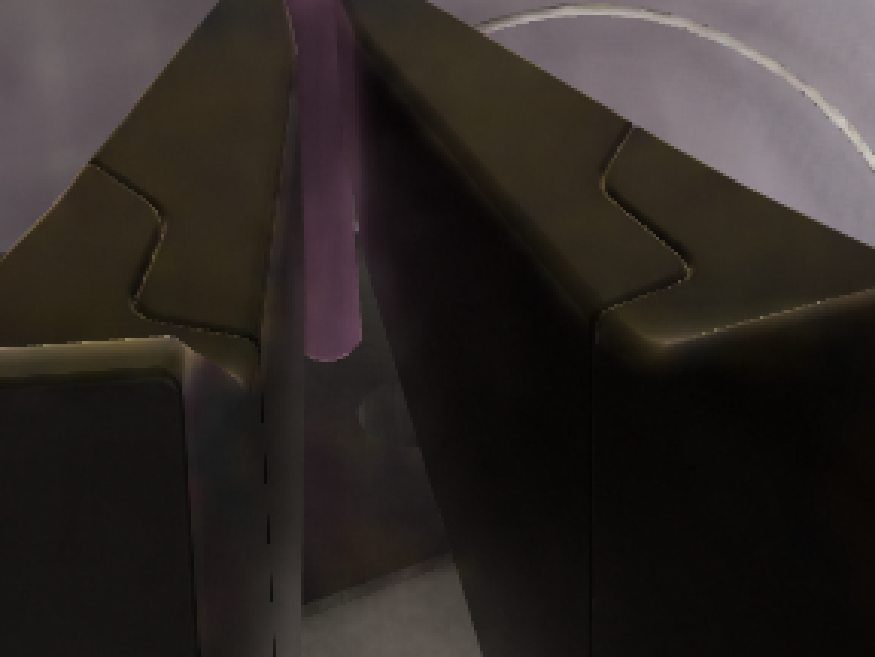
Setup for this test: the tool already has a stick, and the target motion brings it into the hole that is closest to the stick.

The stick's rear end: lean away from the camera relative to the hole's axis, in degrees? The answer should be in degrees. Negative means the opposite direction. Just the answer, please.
-1
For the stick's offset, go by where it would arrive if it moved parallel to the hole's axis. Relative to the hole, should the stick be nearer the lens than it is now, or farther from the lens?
Nearer
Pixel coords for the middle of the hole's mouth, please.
(411,413)
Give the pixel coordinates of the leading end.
(327,346)
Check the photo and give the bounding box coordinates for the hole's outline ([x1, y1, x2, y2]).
[356, 382, 466, 447]
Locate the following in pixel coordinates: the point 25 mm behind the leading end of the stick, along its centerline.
(308,34)
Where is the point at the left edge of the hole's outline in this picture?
(356,414)
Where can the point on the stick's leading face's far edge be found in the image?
(326,327)
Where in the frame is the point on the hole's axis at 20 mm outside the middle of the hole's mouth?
(395,155)
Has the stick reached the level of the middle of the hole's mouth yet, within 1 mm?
No
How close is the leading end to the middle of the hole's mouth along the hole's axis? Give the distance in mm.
4.1 mm
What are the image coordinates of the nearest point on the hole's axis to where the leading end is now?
(408,360)
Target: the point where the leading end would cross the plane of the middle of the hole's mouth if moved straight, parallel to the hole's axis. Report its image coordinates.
(330,398)
